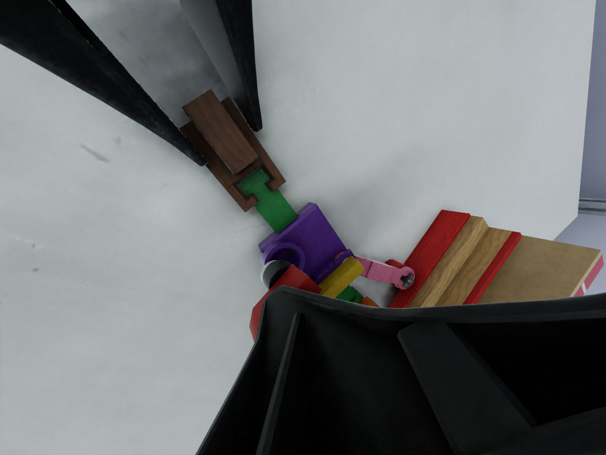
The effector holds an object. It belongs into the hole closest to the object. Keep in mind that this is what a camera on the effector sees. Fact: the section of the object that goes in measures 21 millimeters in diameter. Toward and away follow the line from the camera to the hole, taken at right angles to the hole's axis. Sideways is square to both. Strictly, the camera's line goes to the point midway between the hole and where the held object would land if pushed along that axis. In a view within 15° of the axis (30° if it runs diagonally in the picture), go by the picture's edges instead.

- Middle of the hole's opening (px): (285, 263)
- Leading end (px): (273, 272)
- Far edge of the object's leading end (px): (279, 282)
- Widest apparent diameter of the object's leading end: 27 px
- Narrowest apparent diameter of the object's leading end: 23 px
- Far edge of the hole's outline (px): (292, 275)
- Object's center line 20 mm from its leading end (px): (282, 282)
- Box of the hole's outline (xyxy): [269, 247, 301, 278]
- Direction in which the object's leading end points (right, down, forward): [-0.44, -0.13, 0.89]
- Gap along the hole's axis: 4 mm
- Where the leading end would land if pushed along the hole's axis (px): (272, 270)
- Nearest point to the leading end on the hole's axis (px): (286, 265)
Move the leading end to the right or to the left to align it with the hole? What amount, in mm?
Right, 12 mm
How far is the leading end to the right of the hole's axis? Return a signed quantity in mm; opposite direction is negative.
-12
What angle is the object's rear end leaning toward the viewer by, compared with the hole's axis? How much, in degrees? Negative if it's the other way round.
2
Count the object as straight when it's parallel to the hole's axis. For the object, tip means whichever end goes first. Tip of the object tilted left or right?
Left
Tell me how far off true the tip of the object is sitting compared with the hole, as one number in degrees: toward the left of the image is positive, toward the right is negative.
8°
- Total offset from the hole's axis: 12 mm
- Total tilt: 8 deg
